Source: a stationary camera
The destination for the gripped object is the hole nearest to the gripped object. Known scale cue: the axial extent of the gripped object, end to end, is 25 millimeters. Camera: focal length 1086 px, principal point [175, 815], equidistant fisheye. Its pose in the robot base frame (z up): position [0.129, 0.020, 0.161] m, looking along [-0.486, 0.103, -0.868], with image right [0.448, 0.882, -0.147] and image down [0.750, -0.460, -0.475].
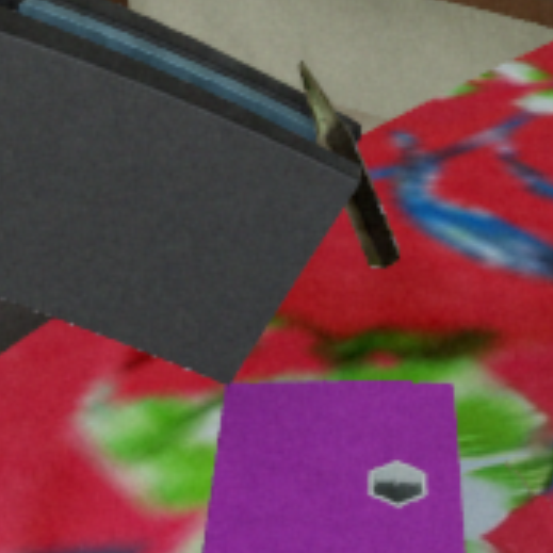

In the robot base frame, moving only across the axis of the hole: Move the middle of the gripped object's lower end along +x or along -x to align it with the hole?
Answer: +x
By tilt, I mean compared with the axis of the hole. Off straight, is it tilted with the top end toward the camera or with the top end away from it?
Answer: Top away
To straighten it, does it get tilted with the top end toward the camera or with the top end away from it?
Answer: Top toward
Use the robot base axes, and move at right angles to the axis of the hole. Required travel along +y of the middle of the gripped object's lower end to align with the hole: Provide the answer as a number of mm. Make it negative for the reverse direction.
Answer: -2
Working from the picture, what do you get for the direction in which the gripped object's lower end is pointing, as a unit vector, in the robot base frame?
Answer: [0.25, 0.20, -0.95]
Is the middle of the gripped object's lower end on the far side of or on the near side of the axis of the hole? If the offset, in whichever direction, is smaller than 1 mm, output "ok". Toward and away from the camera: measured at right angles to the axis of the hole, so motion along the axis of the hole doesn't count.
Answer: far side
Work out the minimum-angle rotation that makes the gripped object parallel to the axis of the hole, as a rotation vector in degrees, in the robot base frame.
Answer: [-12, 15, 0]
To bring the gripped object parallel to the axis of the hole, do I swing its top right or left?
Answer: right
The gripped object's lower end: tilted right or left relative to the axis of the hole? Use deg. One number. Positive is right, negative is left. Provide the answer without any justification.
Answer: 18
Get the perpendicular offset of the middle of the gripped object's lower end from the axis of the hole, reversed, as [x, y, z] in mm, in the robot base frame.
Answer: [4.4, -1.5, 0.0]
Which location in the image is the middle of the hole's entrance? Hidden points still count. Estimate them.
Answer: [397, 483]
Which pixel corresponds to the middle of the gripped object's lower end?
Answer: [385, 260]
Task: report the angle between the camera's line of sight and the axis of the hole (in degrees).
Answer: 46°
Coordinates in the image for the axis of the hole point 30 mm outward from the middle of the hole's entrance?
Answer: [397, 293]
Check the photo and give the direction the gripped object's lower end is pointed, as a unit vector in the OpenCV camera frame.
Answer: [0.43, 0.54, 0.72]
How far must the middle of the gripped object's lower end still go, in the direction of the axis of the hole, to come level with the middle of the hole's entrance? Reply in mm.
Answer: 31 mm
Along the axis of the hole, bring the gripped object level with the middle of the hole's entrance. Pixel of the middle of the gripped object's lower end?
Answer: [388, 459]
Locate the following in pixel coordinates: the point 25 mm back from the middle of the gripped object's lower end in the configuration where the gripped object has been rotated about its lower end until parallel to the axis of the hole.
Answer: [377, 59]
